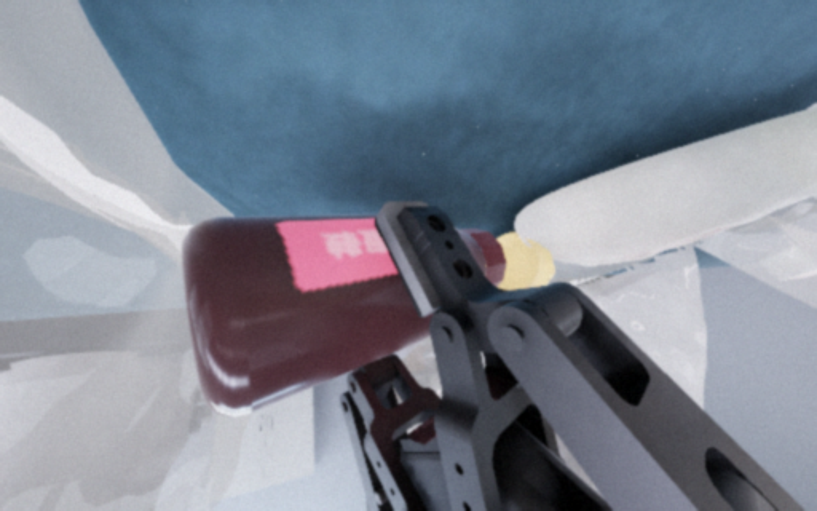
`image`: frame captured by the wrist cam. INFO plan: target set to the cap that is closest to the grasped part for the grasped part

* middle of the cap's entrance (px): (508, 263)
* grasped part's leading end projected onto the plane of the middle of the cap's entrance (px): (518, 268)
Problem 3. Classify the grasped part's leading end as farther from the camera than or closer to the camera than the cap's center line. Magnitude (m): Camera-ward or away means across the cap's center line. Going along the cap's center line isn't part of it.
closer, 0.0083 m
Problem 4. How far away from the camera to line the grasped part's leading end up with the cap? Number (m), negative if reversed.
0.0083
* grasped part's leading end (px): (476, 261)
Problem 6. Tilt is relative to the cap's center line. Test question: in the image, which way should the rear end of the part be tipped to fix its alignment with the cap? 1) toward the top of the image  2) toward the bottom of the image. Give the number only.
1
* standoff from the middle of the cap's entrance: 0.0397 m
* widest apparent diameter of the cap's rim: 58 px
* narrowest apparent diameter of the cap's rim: 49 px
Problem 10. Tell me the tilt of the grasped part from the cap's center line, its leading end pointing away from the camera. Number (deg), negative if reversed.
6.9
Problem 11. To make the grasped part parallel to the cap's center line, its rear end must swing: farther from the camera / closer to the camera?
farther
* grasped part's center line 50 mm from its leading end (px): (407, 275)
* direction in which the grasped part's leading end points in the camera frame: [0.78, -0.12, 0.62]
